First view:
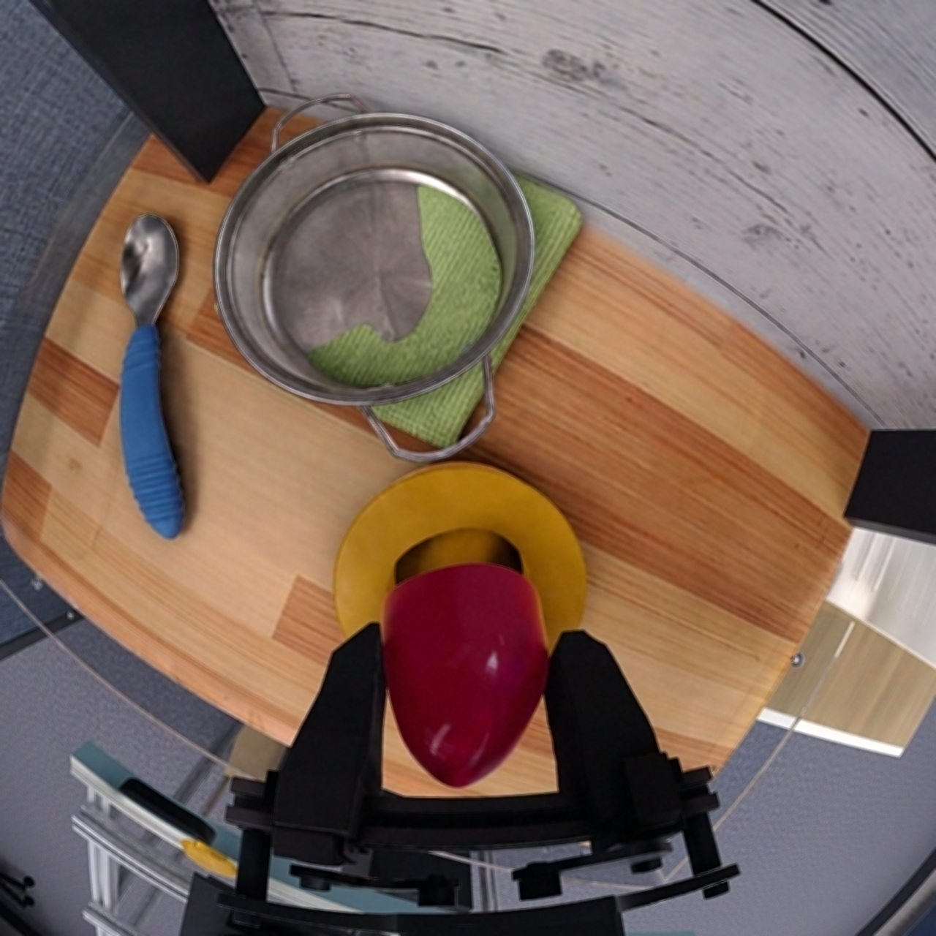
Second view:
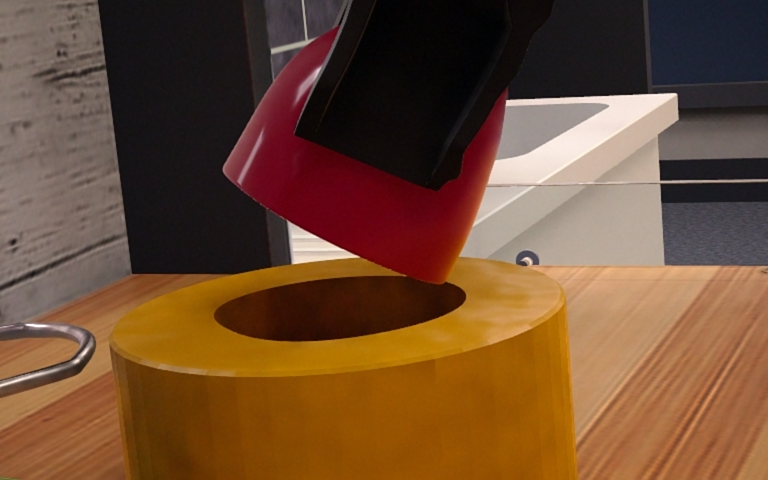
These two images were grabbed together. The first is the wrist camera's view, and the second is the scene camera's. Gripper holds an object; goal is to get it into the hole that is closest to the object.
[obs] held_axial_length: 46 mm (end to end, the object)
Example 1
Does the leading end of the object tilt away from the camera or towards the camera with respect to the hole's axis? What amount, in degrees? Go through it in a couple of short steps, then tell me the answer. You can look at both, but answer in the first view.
If it were straight, the object would be seen about 21° from end-on
It's seen about 53° from end-on
Its rear end leans 53 - 21 = 32° away from the camera, so its leading end points towards the camera
Answer: 32° towards

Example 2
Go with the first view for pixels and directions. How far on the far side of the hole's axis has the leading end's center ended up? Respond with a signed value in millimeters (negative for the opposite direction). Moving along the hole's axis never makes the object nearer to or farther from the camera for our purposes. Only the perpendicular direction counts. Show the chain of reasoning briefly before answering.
The first view: leading end at [462, 614], hole at [460, 596]
The second view: leading end at [331, 225], hole at [337, 305]
Let g be the gap along the axis, d the offset away from the first view's camera, and s the offset to the right in the first view
s ≈ 0.2 mm
In the first view it looks 4.7 mm out along the axis: 0.32 g + 0.95 d = 4.7
In the second view it looks 13.4 mm out along the axis: 0.97 g + 0.02 d + 0.24 s = 13.4
Solving: g = 13.8 mm, d = 0.3 mm
Answer: 0.3

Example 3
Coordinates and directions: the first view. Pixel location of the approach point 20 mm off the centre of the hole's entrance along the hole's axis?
[461, 621]

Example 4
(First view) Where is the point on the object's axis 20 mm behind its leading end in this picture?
[465, 679]

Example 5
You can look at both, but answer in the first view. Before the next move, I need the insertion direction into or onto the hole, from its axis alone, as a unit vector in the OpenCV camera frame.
[-0.03, -0.05, 1.00]

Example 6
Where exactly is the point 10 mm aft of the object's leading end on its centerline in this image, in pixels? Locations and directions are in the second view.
[357, 172]

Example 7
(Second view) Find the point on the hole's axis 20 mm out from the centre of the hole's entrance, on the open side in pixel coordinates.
[325, 189]

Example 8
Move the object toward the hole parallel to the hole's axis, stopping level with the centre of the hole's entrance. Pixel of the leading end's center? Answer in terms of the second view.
[338, 305]

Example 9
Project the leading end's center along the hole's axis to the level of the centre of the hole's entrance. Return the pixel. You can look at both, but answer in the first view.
[461, 597]
